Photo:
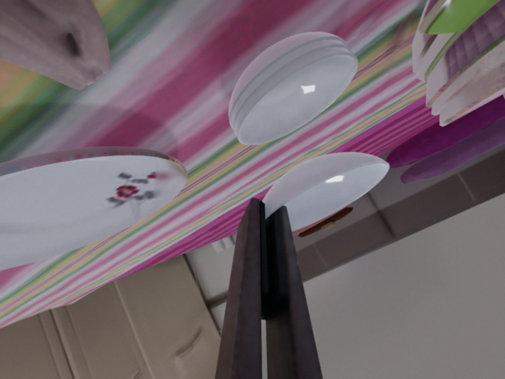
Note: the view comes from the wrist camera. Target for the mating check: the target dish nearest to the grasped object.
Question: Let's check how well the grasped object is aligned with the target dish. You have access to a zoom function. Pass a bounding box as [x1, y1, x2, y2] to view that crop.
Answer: [110, 0, 400, 290]
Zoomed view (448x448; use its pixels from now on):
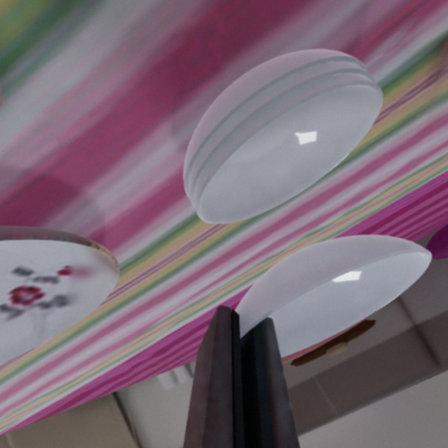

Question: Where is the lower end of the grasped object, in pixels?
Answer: (299, 272)

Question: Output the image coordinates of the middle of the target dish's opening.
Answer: (287, 166)

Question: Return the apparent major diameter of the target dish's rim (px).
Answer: 210 px

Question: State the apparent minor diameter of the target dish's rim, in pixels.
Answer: 73 px

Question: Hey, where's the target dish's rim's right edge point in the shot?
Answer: (377, 106)

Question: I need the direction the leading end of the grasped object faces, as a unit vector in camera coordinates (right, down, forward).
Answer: [-0.39, -0.84, 0.38]

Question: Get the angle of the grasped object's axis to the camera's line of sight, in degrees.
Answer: 70°

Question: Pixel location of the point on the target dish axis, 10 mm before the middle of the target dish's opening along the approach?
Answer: (300, 187)

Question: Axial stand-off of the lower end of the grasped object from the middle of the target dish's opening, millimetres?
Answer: 38 mm

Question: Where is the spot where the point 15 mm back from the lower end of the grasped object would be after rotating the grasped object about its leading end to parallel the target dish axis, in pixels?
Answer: (320, 307)

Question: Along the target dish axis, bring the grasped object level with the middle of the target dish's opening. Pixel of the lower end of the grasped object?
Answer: (250, 188)

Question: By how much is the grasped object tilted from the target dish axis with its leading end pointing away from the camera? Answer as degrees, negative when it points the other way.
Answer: 13

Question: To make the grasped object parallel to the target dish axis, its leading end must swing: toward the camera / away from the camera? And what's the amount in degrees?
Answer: toward, 13°
